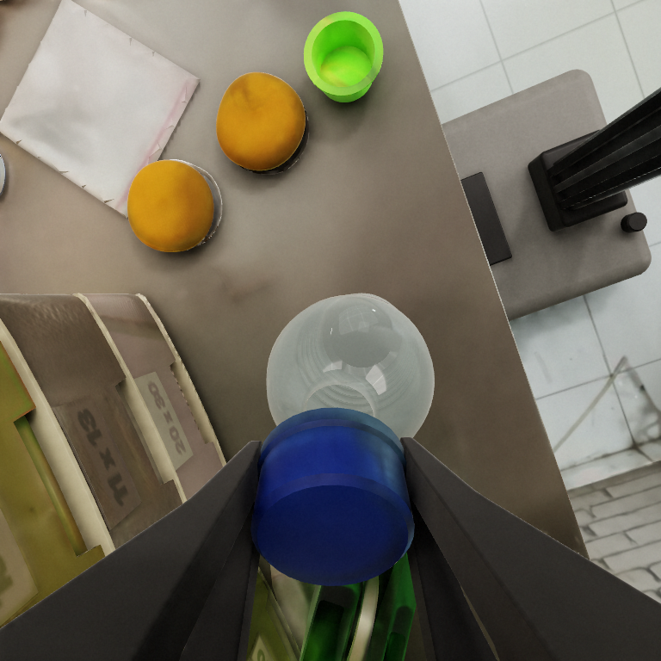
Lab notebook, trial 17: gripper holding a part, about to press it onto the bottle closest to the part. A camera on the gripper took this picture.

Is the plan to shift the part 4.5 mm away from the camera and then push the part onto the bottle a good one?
Not yet. Tilt the part's rear end 11° left and 21° toward the camera, pivoting on its leading end. Then make that move, and push it straight on.
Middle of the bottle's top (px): (337, 420)
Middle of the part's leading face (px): (332, 466)
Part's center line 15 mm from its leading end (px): (332, 518)
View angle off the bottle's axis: 17°
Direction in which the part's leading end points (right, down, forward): [0.00, -0.47, 0.88]
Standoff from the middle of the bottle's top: 51.4 mm
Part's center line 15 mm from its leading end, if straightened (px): (325, 494)
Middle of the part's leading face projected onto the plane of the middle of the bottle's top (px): (345, 410)
